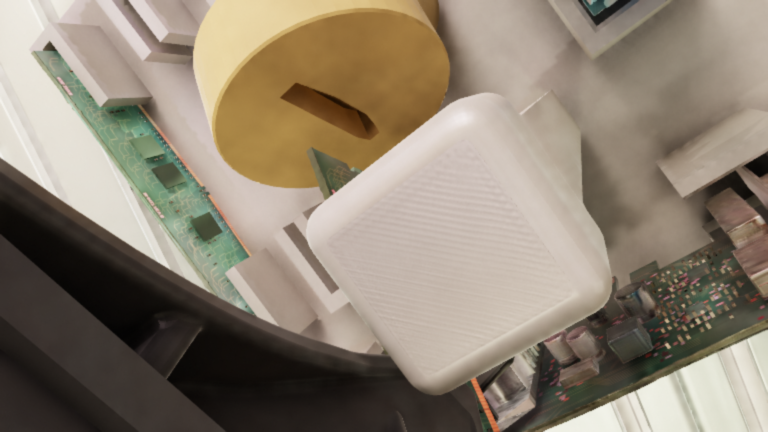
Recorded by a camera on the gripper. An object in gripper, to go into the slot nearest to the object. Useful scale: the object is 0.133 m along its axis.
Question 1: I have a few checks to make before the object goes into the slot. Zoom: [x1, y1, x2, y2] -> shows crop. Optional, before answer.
[240, 40, 420, 220]
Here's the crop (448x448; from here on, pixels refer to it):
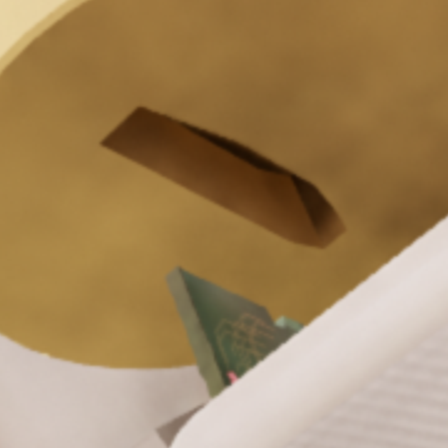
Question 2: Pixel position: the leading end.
[269, 316]
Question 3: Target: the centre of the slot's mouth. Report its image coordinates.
[242, 181]
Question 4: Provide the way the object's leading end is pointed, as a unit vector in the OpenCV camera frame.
[-0.36, -0.81, 0.47]
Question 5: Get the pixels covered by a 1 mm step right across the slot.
9.3
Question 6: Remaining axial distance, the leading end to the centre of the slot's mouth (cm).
1.74 cm
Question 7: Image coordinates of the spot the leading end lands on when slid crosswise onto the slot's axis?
[296, 305]
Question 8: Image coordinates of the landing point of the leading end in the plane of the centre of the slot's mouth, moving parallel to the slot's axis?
[217, 192]
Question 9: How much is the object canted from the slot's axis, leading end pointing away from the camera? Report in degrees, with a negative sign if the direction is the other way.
-1
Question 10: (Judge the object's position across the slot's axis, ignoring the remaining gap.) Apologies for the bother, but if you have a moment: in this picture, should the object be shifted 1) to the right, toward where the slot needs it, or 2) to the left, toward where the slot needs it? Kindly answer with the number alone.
1
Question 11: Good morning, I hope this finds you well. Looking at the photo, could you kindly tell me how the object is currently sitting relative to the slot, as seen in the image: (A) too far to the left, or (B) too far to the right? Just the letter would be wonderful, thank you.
A
